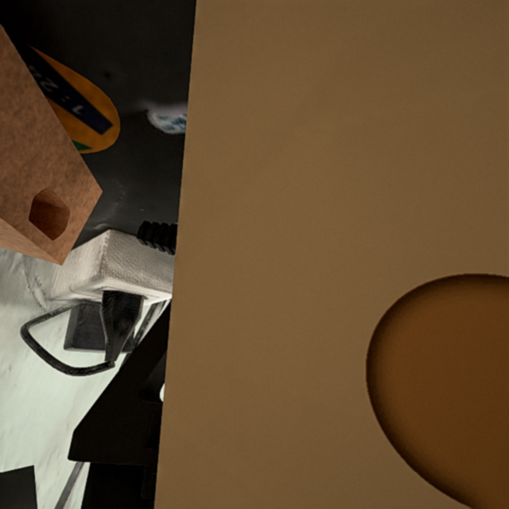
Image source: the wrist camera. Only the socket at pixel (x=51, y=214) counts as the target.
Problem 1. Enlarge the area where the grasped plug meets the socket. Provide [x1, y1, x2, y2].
[0, 120, 200, 320]
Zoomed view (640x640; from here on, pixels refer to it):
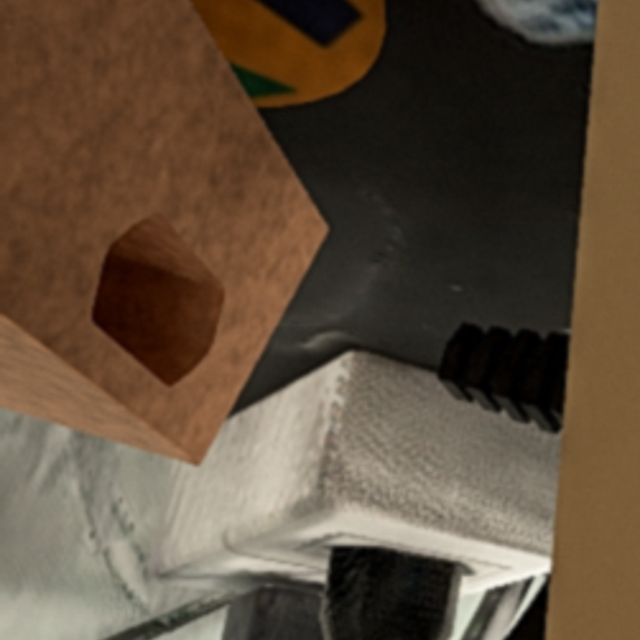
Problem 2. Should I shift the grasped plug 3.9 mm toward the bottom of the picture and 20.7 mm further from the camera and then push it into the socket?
No. That move goes the wrong way. Swing the grasped plug's tail end 3 deg toward the bottom of the picture and 10 deg further from the camera, pivoting on its leading end. Move the grasped plug 3.9 mm toward the bottom of the picture and 20.7 mm nearer to the camera. Then push it straight in.
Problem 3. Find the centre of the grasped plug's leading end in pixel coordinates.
(460, 361)
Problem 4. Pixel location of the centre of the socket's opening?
(164, 303)
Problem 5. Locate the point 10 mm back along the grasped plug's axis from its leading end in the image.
(524, 376)
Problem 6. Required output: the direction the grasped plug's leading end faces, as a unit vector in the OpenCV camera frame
[-0.96, -0.22, 0.18]
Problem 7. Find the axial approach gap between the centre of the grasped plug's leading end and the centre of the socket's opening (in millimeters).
29.6 mm
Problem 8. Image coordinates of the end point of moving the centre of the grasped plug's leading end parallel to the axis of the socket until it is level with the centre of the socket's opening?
(262, 302)
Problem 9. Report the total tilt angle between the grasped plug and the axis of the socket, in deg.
11 deg
